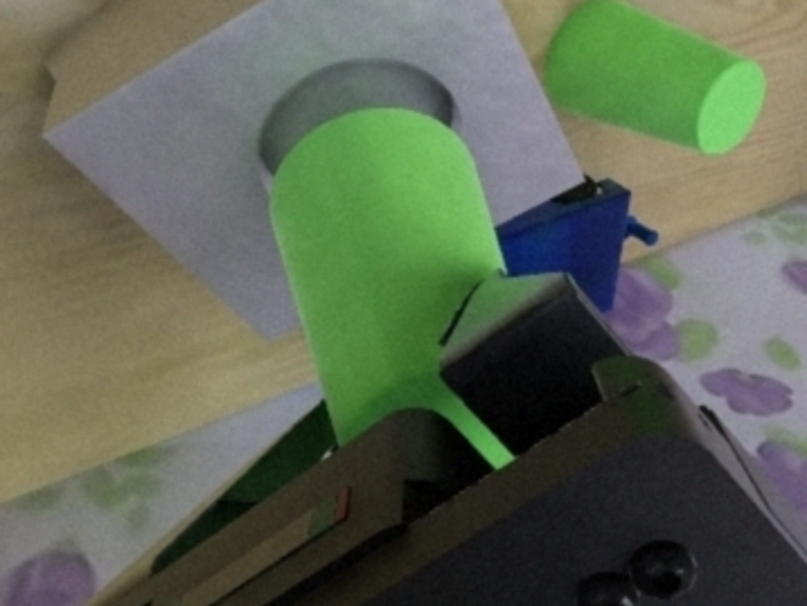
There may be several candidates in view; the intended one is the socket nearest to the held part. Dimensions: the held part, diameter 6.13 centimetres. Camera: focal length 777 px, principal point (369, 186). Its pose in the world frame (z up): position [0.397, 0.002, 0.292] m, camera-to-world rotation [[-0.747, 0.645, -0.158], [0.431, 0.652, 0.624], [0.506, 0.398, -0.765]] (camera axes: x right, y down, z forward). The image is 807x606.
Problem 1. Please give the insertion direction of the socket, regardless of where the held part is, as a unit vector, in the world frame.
[-0.39, 0.00, -0.92]
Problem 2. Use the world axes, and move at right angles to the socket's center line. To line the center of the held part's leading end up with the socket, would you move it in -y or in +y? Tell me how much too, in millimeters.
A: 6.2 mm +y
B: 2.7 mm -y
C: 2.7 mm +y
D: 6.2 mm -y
B
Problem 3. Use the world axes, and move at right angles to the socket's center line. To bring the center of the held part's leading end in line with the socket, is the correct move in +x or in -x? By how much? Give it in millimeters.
-x, 0.8 mm
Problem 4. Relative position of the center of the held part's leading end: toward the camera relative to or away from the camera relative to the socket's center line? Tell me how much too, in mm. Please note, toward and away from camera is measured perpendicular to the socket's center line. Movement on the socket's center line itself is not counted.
Away, 2.8 mm
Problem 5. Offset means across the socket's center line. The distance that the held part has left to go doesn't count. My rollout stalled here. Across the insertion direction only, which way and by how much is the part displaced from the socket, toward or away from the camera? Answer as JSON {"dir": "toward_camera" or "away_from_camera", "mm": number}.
{"dir": "away_from_camera", "mm": 2.8}
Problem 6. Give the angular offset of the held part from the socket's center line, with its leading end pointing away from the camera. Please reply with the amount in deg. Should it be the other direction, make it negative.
+4
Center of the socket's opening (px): (361, 150)
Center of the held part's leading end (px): (375, 200)
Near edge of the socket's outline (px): (337, 62)
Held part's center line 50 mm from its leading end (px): (411, 319)
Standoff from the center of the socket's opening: 21.2 mm
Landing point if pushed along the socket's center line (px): (363, 157)
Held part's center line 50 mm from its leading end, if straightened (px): (411, 331)
